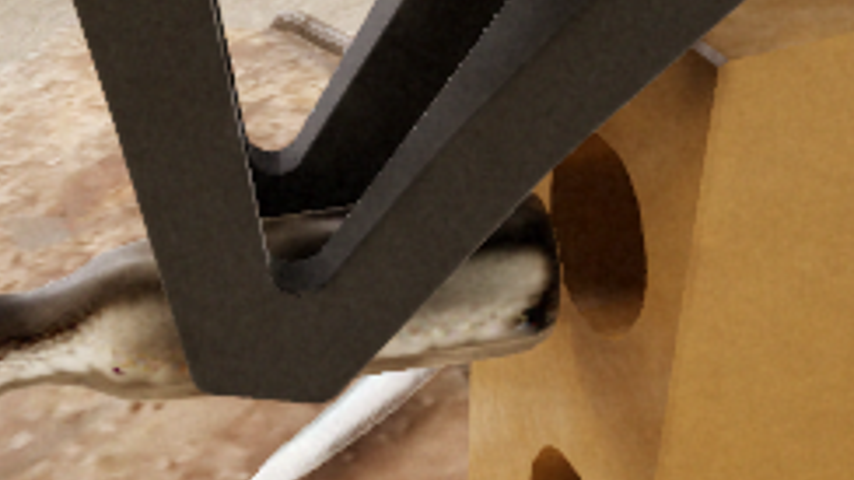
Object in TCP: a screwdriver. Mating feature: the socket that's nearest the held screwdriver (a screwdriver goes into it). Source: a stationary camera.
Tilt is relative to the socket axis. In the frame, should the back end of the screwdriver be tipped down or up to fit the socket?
down
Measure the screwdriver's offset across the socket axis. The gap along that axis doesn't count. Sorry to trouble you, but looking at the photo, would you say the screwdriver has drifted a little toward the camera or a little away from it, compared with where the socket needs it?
away
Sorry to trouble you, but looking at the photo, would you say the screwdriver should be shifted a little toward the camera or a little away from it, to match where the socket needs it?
toward
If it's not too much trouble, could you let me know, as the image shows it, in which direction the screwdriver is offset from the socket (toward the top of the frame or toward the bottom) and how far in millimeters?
Toward the bottom of the frame, 1.7 mm
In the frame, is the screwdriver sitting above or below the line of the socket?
Below
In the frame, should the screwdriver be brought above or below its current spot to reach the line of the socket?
Above
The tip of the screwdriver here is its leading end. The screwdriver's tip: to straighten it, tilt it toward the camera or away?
Away, by 6°.
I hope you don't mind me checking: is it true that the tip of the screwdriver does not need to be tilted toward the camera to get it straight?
Yes
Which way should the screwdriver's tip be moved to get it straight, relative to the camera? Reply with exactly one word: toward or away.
away
